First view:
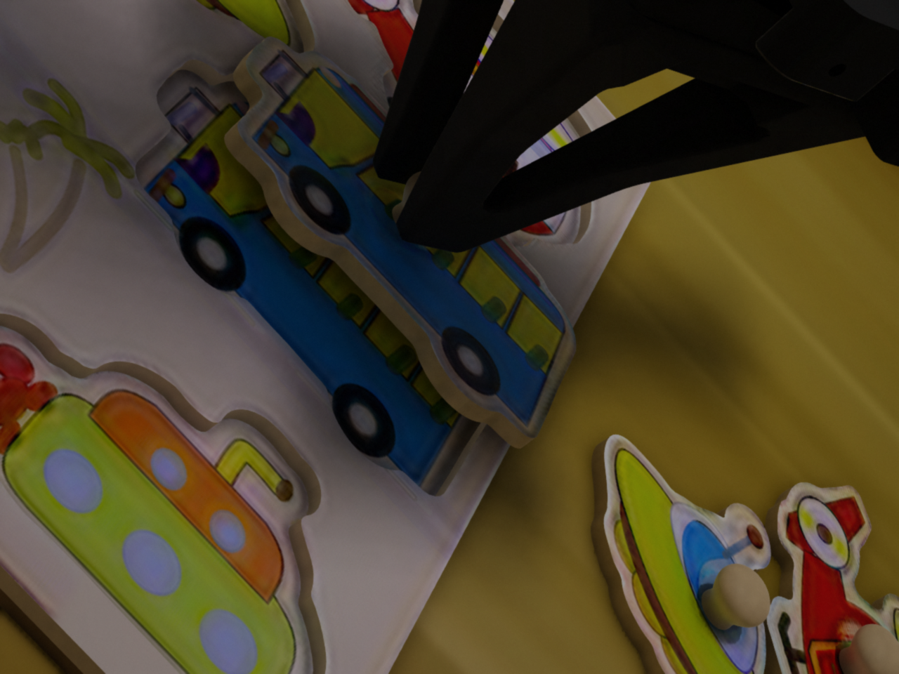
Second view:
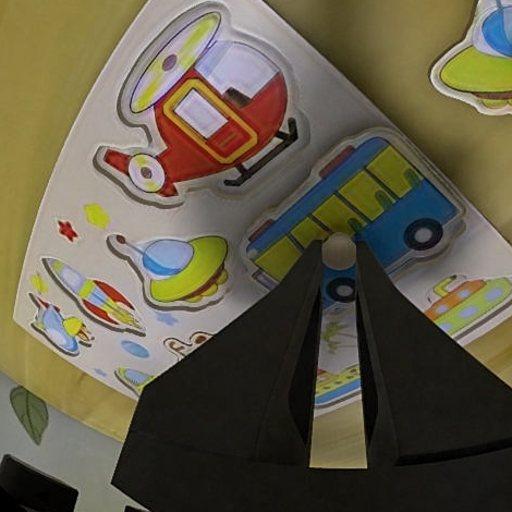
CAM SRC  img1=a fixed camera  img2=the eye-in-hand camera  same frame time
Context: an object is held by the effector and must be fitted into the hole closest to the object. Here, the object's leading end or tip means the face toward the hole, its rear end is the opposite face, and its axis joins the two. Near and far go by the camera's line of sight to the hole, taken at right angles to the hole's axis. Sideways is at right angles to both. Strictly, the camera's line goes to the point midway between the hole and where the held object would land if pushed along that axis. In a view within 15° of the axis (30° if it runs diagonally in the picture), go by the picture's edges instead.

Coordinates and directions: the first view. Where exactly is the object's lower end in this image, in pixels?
(392, 236)
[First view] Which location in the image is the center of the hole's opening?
(321, 263)
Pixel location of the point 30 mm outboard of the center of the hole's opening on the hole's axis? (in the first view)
(441, 169)
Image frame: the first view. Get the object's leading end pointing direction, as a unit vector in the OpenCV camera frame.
[-0.69, 0.55, 0.47]
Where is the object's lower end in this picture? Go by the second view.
(341, 239)
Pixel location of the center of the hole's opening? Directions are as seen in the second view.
(357, 260)
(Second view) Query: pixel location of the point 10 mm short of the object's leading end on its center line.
(340, 257)
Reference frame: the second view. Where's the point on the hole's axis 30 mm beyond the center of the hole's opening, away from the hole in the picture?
(367, 322)
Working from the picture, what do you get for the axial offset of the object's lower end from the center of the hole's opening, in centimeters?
0.4
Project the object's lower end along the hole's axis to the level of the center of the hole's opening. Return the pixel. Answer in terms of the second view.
(340, 231)
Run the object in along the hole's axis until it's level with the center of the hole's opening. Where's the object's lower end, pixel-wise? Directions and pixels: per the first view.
(376, 248)
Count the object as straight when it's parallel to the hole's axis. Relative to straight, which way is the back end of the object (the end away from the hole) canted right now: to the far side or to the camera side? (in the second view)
Camera side
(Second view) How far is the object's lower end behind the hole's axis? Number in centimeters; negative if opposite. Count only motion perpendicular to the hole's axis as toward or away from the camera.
-1.5
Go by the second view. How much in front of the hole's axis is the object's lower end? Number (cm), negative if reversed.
1.5
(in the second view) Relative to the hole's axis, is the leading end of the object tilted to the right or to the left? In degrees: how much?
5° right
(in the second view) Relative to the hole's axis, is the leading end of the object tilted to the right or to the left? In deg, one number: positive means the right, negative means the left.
5
